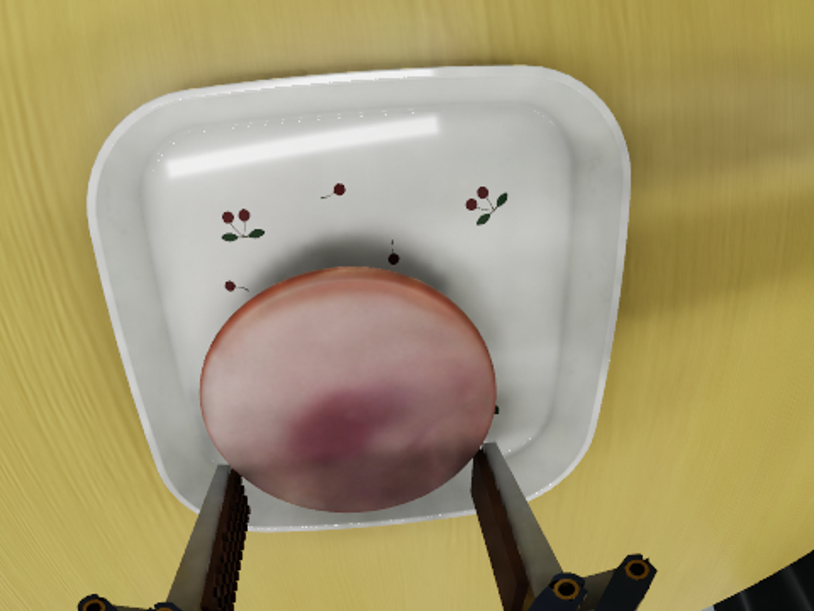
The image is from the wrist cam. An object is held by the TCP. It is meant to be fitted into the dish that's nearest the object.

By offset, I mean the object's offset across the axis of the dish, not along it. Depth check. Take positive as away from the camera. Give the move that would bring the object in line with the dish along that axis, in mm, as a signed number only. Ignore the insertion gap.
-14.2
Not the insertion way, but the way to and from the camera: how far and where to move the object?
14.2 mm closer to the camera
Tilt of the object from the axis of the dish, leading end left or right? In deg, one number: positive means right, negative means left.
1
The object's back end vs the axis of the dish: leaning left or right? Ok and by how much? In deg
left, 1°
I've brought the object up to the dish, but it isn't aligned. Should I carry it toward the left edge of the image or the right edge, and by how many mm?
The right edge, 9.2 mm
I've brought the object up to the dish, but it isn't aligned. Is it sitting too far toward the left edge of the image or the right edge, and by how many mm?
The left edge, 9.2 mm
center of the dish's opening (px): [376, 350]
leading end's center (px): [350, 405]
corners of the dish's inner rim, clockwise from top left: [77, 117], [626, 77], [574, 491], [185, 527]
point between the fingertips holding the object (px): [357, 460]
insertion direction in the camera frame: [-0.01, -0.32, 0.95]
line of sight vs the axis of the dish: 31°
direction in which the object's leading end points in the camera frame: [0.00, -0.32, 0.95]
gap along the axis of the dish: 5.3 mm
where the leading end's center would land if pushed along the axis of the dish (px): [349, 394]
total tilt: 1°
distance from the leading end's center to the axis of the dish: 16.9 mm
